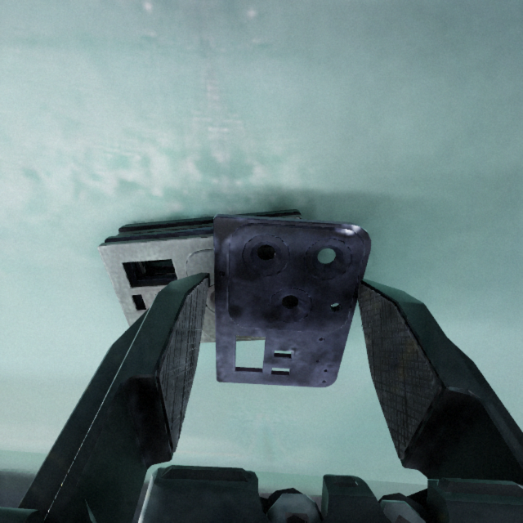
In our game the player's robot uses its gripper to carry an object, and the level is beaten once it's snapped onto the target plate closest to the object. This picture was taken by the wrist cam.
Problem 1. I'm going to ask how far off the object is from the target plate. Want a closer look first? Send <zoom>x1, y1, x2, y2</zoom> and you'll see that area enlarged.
<zoom>120, 150, 440, 470</zoom>
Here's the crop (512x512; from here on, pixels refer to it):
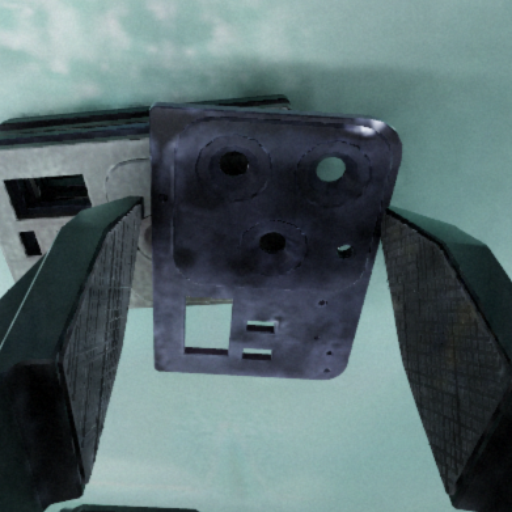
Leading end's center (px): (261, 260)
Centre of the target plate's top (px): (201, 238)
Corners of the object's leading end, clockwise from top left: (150, 101), (408, 117), (341, 374), (155, 364)
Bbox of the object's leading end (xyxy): [150, 101, 408, 374]
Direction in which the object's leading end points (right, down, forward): [0.02, -0.49, 0.87]
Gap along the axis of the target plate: 7.1 mm
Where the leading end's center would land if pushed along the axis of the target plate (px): (261, 242)
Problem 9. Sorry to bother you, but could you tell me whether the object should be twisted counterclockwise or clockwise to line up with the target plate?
Counterclockwise
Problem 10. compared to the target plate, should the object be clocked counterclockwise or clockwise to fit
counterclockwise
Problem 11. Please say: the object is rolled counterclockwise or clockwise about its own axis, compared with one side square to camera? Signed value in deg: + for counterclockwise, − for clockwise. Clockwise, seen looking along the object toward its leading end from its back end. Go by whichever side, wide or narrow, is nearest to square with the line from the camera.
-9
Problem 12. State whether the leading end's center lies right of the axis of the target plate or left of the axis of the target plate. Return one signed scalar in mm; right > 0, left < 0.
+14.7
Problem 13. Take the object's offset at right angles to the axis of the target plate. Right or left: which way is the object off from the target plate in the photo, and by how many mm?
Right, 14.7 mm
